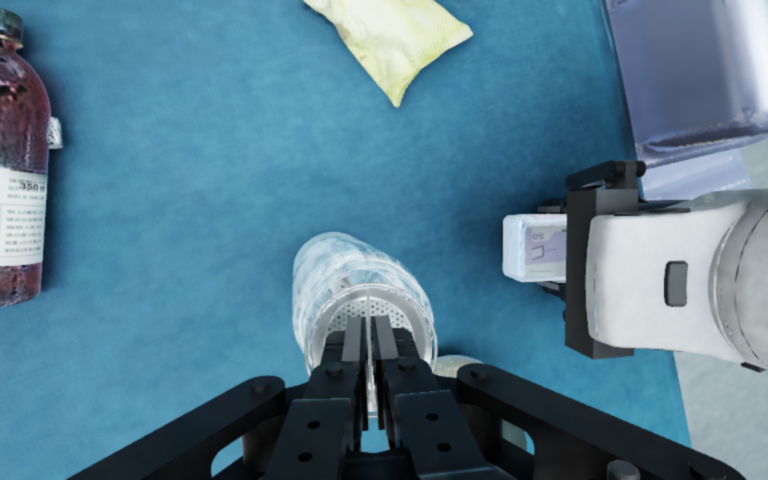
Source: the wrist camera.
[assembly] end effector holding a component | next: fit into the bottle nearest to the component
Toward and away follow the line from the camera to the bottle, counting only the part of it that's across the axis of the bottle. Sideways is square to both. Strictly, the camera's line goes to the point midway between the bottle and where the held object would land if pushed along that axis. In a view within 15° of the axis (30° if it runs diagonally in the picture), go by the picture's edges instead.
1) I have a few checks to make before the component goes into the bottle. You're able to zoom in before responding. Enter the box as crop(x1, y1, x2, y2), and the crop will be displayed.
crop(250, 210, 510, 470)
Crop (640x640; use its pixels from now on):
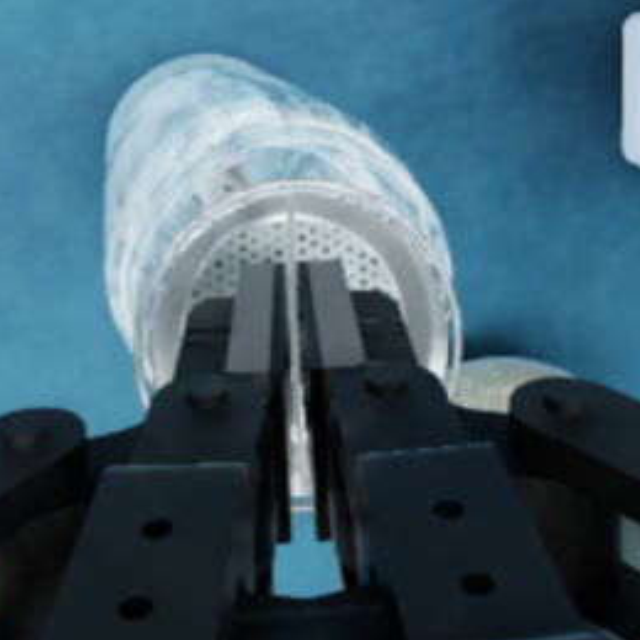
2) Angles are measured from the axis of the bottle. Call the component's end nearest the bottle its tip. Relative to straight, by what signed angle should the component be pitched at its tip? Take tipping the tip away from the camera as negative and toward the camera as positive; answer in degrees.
+10°
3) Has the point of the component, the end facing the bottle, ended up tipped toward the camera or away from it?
Away from it
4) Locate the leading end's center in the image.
(294, 328)
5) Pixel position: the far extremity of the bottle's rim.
(367, 418)
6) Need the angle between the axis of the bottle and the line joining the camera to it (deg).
19°
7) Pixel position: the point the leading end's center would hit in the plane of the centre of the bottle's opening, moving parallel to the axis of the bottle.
(282, 306)
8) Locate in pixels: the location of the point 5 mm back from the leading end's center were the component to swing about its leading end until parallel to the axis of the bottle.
(299, 338)
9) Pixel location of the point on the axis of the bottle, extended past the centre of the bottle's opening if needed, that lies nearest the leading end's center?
(309, 318)
